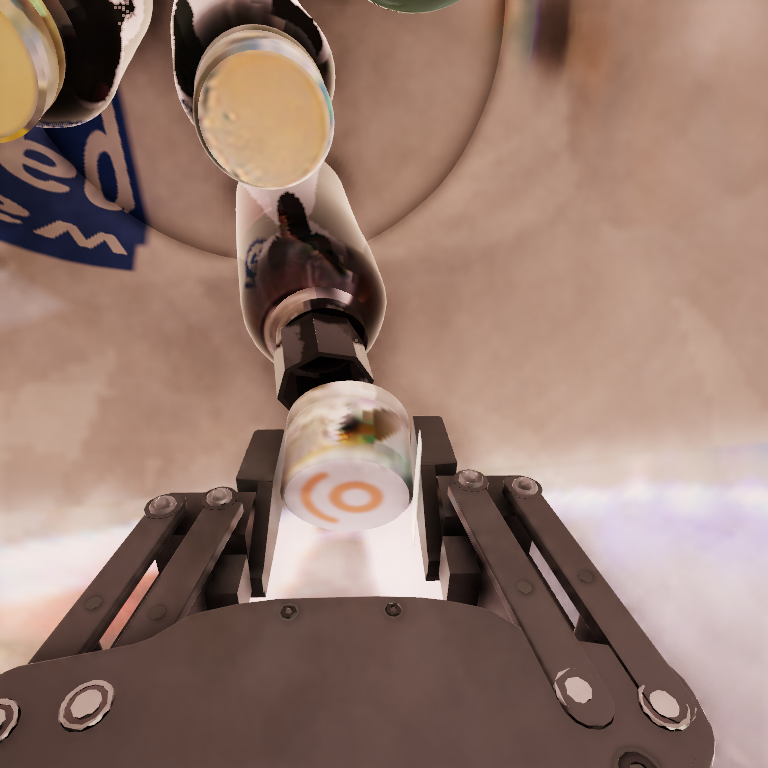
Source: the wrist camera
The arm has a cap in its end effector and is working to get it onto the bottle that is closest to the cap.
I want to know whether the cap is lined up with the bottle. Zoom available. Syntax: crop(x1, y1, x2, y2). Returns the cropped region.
crop(240, 300, 480, 540)
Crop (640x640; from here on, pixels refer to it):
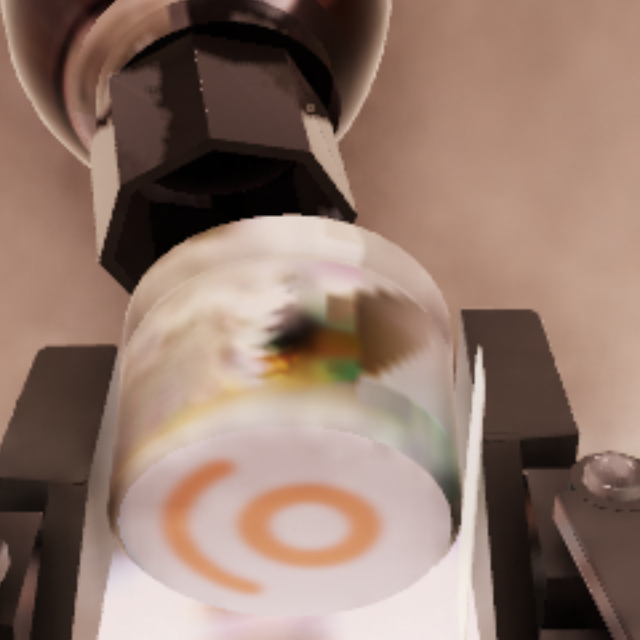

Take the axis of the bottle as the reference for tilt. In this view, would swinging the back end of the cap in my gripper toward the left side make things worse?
Yes

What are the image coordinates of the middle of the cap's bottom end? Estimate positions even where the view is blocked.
(290, 339)

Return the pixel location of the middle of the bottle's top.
(228, 238)

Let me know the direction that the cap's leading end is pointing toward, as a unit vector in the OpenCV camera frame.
[-0.03, -0.69, 0.73]

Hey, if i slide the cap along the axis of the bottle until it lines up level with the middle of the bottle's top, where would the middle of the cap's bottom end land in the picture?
(268, 234)
